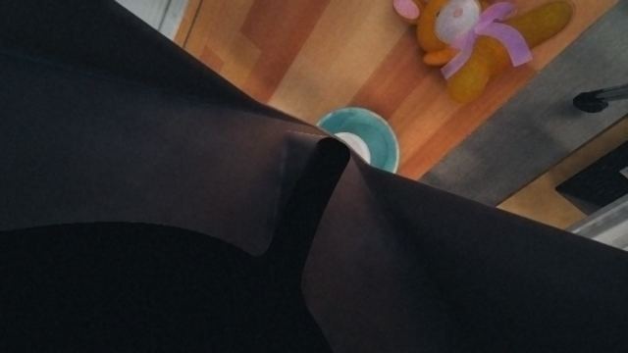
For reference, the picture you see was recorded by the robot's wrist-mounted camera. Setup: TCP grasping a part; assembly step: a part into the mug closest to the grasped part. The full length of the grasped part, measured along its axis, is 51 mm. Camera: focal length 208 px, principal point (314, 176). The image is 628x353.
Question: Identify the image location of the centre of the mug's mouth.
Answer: (348, 156)
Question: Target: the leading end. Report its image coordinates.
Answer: (344, 158)
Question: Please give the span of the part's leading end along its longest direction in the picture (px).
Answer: 51 px
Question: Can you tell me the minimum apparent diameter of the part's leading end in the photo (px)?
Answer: 49 px
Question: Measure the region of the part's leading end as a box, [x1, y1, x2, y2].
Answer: [321, 132, 370, 183]
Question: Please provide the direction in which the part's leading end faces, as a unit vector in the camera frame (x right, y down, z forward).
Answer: [0.42, -0.23, 0.88]
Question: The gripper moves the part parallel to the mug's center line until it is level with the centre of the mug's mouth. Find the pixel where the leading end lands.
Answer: (348, 156)
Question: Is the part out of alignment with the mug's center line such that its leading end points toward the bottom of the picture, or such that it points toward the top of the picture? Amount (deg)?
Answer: Up, 3°
